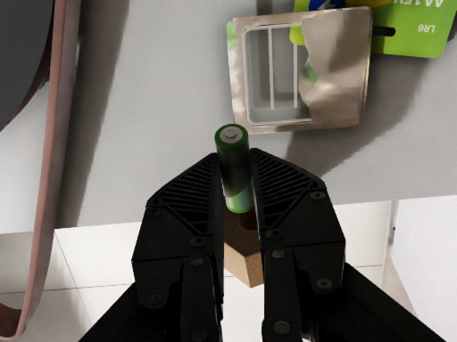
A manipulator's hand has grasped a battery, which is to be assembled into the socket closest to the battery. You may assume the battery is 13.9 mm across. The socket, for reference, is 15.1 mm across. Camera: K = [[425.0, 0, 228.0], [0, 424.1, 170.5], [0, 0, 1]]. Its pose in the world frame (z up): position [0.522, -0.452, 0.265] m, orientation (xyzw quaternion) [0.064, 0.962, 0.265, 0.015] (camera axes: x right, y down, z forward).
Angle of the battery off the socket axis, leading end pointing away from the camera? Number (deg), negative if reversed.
+2

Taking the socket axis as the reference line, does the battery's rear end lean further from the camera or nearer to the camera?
Nearer

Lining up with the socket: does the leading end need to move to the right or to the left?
Right

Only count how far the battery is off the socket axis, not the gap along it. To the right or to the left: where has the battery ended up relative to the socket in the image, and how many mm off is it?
To the left, 5.0 mm

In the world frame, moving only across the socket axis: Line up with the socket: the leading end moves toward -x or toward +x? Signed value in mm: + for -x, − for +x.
+5.0

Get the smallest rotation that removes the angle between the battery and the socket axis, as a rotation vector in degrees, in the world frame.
[1, 0, 1]

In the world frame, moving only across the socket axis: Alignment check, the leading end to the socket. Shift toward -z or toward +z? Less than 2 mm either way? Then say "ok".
ok

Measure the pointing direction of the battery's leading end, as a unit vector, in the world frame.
[0.02, 0.94, -0.35]

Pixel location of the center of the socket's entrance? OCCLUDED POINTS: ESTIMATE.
[252, 218]

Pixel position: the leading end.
[240, 202]

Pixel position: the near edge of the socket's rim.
[254, 230]

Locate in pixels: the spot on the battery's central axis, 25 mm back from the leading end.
[236, 171]

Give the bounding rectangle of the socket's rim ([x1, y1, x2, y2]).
[238, 206, 267, 230]

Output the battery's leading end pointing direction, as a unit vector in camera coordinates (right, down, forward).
[0.10, 0.62, 0.78]

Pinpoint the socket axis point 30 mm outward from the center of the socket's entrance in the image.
[247, 182]

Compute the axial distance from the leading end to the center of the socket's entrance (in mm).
16.0

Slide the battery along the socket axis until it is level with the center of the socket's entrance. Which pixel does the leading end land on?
[243, 220]

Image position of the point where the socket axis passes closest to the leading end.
[250, 200]
